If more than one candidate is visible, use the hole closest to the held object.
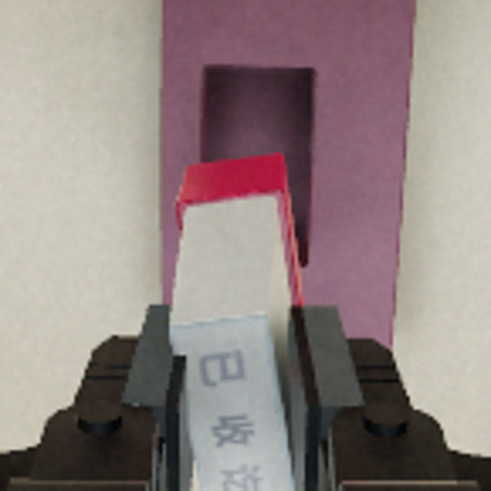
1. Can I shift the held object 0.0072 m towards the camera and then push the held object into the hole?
No. Roll the held object 9 deg clockwise, as seen from its back end. Then make that move, and slide it straight in.
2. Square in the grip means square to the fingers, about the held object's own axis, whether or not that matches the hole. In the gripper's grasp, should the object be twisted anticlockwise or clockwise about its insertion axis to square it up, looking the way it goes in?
Clockwise
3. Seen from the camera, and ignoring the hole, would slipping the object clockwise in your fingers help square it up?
Yes
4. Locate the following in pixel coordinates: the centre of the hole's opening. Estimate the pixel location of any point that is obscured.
[256, 168]
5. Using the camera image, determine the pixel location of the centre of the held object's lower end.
[249, 257]
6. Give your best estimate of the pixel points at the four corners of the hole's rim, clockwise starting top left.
[201, 64], [317, 68], [308, 267], [199, 264]
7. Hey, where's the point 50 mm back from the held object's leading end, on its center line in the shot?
[241, 381]
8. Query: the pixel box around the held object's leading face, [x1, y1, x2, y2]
[185, 152, 310, 356]
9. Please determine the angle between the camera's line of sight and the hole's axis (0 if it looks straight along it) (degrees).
16 deg
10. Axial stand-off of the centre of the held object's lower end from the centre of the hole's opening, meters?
Hard to tell from this far: roughly 0.0170 to 0.0400 m. A closer look would settle it.
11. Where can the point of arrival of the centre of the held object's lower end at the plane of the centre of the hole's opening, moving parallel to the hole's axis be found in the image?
[252, 201]
